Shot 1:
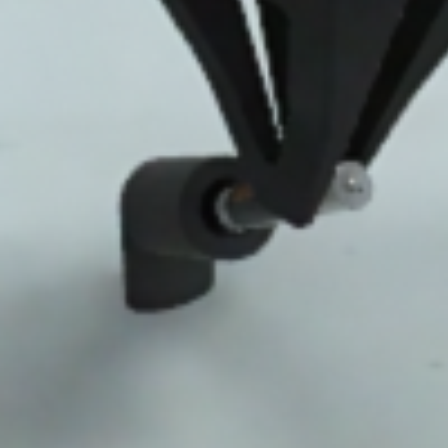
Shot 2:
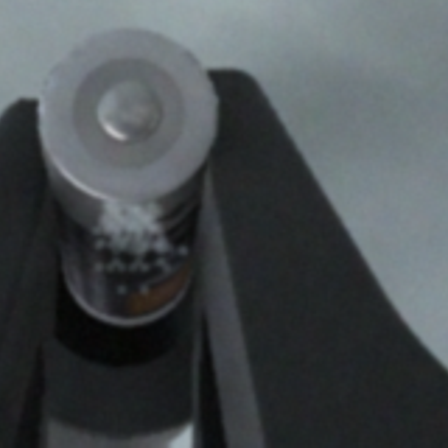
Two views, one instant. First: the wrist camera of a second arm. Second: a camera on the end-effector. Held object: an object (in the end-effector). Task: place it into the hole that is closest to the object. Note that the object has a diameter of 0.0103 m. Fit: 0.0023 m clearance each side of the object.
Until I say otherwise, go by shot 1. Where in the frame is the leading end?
(234, 209)
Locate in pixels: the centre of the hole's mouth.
(230, 208)
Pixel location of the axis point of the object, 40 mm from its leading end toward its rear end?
(343, 187)
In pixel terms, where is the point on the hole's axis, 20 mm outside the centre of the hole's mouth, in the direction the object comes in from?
(269, 210)
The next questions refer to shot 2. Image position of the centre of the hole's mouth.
(118, 271)
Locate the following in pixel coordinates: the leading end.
(128, 260)
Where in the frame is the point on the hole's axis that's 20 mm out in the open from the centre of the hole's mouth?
(172, 194)
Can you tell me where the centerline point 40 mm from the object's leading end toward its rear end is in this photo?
(128, 127)
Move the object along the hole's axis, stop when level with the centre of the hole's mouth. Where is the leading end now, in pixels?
(121, 269)
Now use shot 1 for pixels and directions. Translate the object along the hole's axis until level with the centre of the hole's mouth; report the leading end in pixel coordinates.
(229, 209)
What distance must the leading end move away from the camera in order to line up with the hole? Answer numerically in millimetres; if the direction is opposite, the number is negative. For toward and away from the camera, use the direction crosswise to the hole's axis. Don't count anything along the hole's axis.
0
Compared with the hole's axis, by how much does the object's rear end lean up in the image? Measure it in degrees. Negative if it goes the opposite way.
8.8
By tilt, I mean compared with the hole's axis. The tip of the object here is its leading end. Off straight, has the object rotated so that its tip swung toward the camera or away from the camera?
Toward the camera
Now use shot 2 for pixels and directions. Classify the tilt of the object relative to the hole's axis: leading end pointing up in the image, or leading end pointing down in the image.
Up
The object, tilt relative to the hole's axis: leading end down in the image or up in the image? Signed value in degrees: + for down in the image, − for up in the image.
-5.1
